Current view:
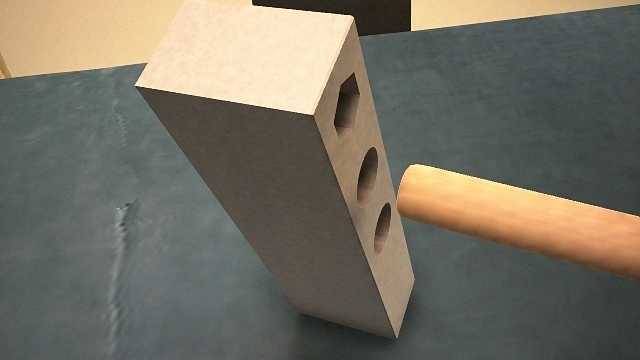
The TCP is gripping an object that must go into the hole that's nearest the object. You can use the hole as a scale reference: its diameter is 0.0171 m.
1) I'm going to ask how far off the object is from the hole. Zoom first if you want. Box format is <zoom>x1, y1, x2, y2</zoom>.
<zoom>260, 40, 580, 360</zoom>
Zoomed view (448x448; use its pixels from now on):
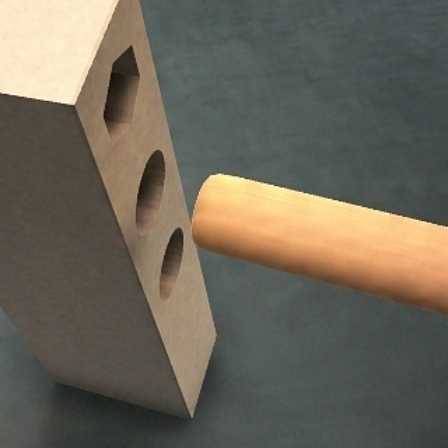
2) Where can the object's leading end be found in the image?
(199, 208)
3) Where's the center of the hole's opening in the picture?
(150, 192)
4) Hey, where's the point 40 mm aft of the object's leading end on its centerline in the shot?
(420, 264)
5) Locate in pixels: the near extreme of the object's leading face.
(192, 207)
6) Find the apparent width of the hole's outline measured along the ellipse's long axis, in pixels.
87 px
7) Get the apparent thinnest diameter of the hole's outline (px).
24 px
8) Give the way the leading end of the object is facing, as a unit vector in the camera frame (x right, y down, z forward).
[-0.92, -0.24, 0.31]
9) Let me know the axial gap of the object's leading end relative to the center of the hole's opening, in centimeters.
1.09 cm
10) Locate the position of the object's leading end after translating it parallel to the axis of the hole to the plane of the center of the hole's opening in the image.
(144, 197)
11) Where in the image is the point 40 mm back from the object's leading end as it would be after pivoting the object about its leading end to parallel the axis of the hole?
(423, 253)
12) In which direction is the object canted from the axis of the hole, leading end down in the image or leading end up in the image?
Up
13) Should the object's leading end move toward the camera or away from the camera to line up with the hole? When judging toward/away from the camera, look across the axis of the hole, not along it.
Away
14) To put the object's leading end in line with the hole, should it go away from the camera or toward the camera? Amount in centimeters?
Away, 0.34 cm
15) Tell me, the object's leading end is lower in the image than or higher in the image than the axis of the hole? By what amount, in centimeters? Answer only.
Lower, 0.12 cm
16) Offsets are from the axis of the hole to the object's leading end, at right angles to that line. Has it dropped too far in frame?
Yes
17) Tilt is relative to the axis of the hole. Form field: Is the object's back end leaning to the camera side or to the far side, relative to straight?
The back end leans 2° to the far side.
